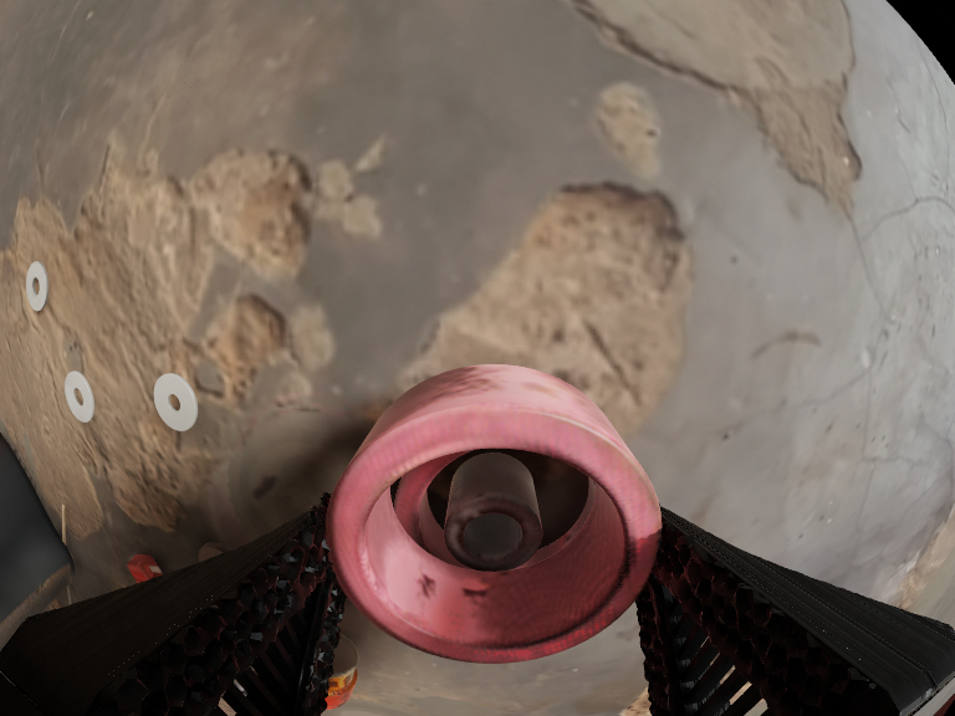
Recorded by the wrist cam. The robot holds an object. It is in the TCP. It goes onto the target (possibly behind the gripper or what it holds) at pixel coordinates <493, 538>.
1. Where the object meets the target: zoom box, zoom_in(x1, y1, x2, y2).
zoom_in(280, 280, 640, 640)
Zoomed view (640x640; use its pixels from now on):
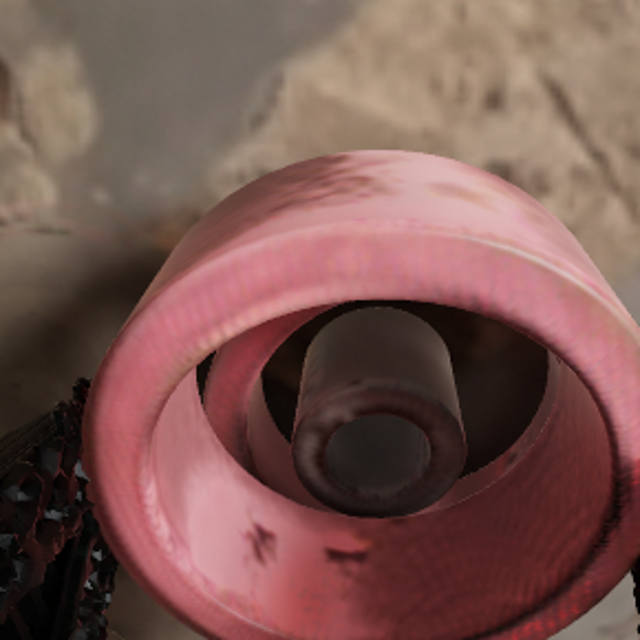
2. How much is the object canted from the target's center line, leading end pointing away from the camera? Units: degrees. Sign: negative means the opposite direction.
0
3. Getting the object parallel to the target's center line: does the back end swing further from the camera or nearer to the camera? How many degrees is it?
0°
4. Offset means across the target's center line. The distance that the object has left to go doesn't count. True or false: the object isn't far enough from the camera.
True
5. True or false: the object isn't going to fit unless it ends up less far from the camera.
False
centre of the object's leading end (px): (378, 381)
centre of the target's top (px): (378, 458)
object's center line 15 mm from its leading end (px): (378, 440)
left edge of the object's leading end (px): (145, 377)
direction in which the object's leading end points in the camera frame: [0.03, -0.23, 0.97]
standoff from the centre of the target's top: 3 mm
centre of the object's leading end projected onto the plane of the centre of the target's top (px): (378, 371)
